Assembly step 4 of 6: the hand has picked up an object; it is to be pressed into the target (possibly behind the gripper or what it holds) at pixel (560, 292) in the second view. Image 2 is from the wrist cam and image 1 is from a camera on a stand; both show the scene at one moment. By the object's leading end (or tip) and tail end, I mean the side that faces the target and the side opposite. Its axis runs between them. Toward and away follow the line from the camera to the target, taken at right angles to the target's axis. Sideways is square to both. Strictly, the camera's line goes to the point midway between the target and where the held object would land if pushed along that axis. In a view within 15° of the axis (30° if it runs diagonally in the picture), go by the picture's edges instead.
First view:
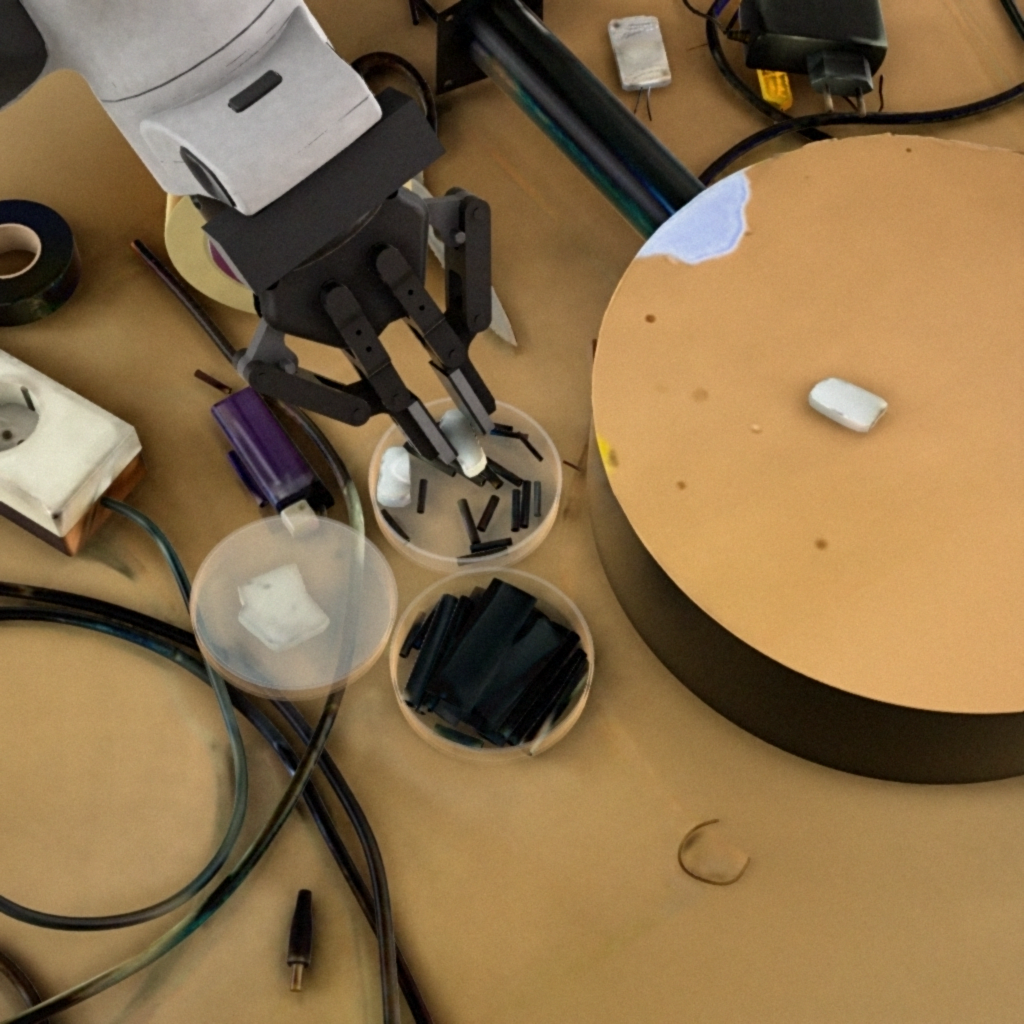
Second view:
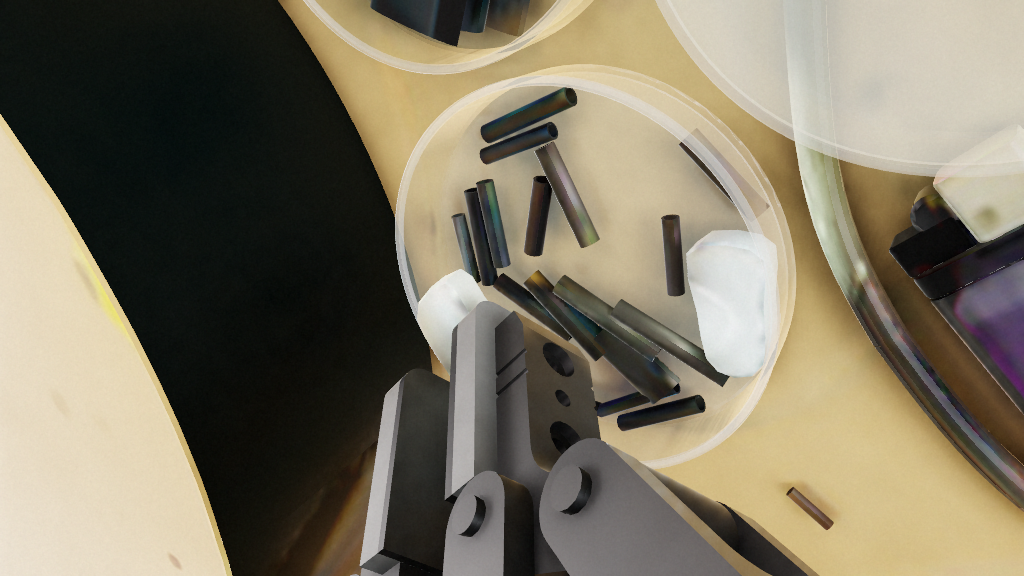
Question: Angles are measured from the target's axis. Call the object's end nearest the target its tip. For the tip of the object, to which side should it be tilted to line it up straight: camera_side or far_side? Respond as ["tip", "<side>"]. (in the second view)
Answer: ["tip", "camera_side"]
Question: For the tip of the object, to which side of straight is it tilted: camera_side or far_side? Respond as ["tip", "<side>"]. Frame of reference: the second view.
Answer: ["tip", "far_side"]
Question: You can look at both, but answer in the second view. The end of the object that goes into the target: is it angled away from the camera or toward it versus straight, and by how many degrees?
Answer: Away from the camera, 11.1°
